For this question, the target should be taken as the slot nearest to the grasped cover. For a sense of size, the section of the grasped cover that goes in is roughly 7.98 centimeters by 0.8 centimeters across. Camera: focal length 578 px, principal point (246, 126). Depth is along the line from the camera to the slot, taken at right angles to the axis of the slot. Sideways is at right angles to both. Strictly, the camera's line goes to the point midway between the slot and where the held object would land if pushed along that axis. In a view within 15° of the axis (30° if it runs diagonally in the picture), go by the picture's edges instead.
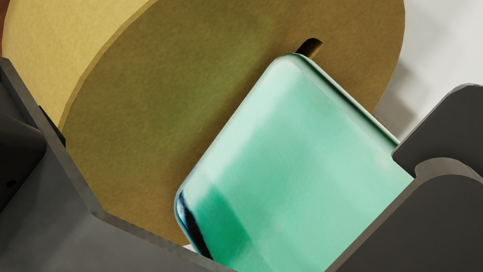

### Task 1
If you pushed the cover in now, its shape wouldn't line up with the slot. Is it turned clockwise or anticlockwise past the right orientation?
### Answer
It's turned anticlockwise past it.
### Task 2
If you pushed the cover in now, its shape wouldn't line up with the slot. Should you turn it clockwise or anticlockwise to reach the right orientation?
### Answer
Turn it clockwise.
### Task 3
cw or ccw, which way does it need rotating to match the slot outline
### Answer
cw
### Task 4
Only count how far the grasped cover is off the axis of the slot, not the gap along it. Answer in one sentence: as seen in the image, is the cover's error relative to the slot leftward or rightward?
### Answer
Its error is leftward.
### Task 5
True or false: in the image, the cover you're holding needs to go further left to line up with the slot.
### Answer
False
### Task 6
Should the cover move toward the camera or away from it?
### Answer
away
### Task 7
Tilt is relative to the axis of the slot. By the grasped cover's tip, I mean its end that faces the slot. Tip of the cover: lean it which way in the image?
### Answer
Right
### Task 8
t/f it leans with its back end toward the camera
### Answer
true
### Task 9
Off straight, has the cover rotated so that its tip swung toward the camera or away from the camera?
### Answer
Away from the camera
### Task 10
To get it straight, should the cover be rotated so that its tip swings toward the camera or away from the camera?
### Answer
Toward the camera
